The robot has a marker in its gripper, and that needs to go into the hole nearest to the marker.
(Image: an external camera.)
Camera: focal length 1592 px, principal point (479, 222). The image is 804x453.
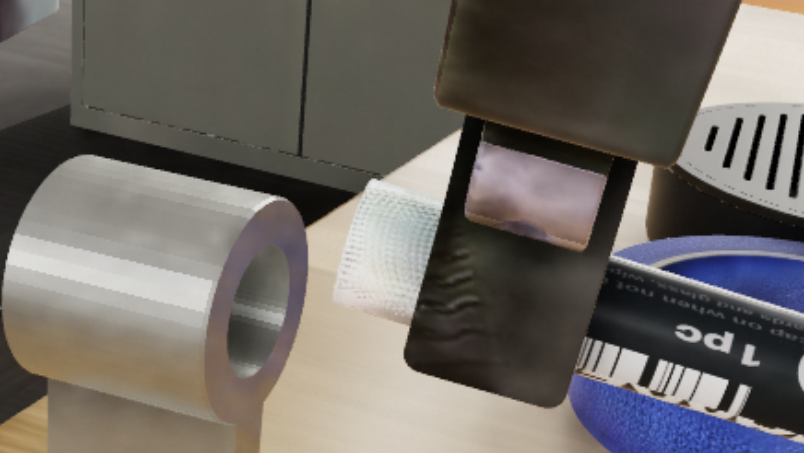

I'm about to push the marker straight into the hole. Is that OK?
Not yet. Tilt the marker's tail end 4° toward the top of the picture and 15° nearer to the camera, pivoting on its leading end. Shift the marker 12.9 mm toward the bottom of the picture and 8.5 mm further from the camera. Then push it straight in.
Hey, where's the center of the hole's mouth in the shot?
(259, 311)
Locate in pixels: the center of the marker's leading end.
(352, 240)
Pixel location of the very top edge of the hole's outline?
(275, 245)
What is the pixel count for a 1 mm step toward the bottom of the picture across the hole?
6.9
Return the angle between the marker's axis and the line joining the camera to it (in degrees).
85°
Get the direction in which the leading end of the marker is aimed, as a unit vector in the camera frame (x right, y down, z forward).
[-0.96, -0.29, 0.02]
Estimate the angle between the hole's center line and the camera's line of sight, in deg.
67°
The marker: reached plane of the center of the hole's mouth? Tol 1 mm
no
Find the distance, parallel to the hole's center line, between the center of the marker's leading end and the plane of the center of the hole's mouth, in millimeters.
14.6 mm
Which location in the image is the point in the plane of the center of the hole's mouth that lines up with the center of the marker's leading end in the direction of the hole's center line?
(257, 219)
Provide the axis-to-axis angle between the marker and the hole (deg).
16°
